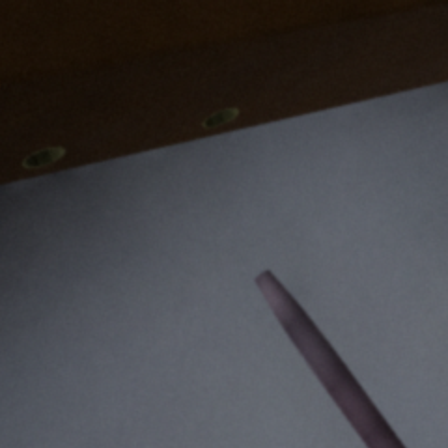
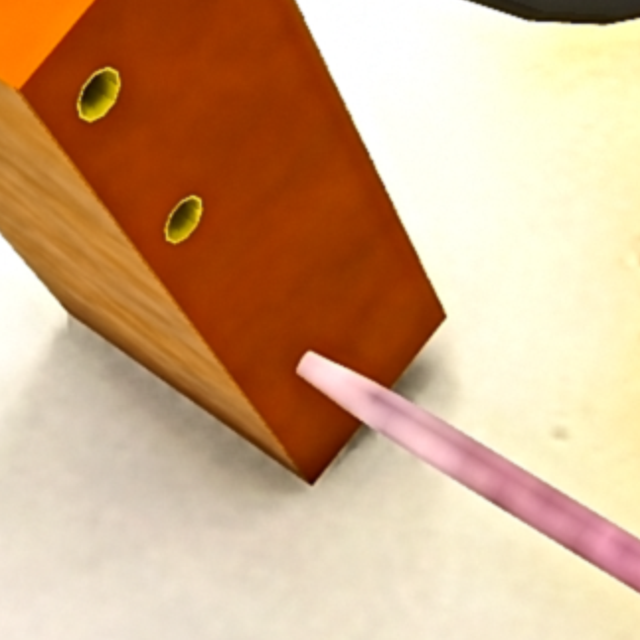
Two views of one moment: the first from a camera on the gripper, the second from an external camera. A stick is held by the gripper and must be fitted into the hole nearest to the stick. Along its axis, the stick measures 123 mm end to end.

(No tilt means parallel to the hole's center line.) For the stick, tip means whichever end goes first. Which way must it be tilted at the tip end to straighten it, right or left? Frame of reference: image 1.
right
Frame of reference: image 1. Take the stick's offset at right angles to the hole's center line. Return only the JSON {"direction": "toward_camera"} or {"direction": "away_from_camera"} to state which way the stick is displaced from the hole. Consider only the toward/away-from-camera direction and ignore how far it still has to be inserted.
{"direction": "away_from_camera"}
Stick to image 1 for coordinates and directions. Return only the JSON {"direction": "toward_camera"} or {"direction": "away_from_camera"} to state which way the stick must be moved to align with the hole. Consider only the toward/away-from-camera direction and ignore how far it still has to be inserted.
{"direction": "toward_camera"}
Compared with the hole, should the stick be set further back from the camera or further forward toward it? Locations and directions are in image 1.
Further forward
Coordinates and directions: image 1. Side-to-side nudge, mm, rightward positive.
3.9 mm
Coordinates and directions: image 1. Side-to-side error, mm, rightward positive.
-3.9 mm
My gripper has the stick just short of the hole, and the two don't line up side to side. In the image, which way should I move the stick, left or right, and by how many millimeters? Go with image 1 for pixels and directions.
Right, 3.9 mm
